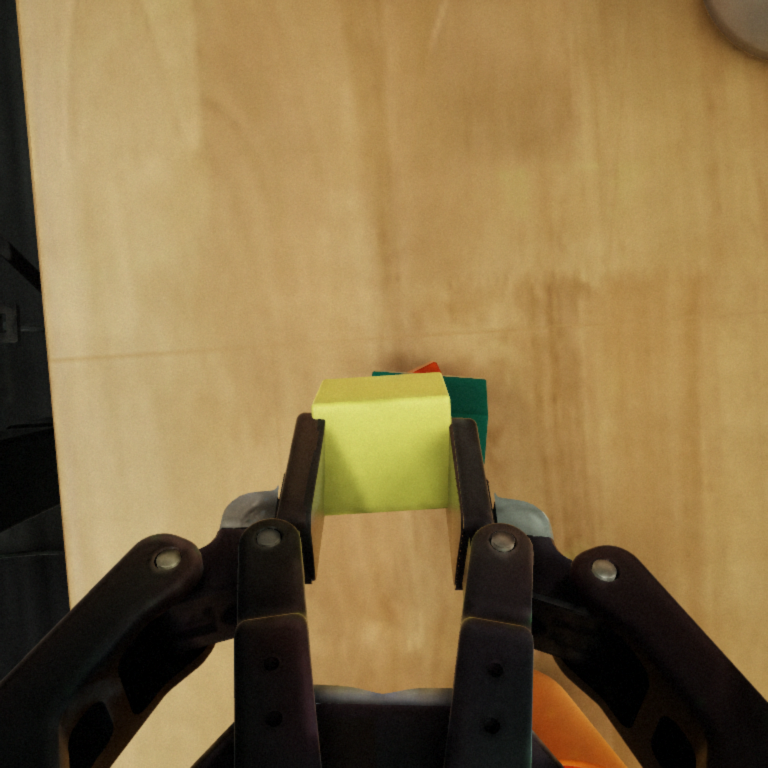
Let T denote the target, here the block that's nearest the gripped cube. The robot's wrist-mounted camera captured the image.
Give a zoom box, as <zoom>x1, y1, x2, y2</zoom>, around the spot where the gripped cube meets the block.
<zoom>200, 230, 570, 600</zoom>
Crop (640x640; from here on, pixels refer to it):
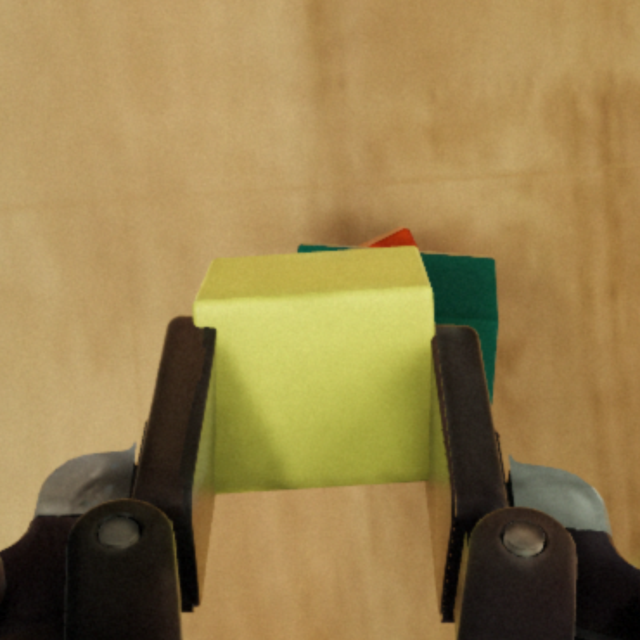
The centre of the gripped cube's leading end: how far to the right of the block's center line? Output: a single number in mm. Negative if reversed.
-12.9
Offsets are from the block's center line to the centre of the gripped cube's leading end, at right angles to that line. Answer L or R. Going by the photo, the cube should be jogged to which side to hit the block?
R
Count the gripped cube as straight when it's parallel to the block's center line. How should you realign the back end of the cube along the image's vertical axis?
Tilt it up
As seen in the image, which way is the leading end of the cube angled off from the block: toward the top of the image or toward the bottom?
top
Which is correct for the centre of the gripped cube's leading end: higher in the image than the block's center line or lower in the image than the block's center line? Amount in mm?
Higher, 5.0 mm
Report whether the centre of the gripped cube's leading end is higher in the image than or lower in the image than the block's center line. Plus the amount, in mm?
Higher, 5.0 mm
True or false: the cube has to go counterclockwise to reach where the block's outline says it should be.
False.
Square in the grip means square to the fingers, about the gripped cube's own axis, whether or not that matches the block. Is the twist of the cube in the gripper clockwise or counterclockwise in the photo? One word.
counterclockwise
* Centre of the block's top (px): [392, 357]
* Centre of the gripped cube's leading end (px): [320, 342]
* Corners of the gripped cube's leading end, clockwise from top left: [211, 258], [417, 244], [428, 425], [224, 438]
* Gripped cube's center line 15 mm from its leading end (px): [318, 355]
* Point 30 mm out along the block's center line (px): [401, 380]
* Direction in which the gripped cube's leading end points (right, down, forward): [0.01, -0.08, 1.00]
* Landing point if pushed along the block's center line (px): [322, 329]
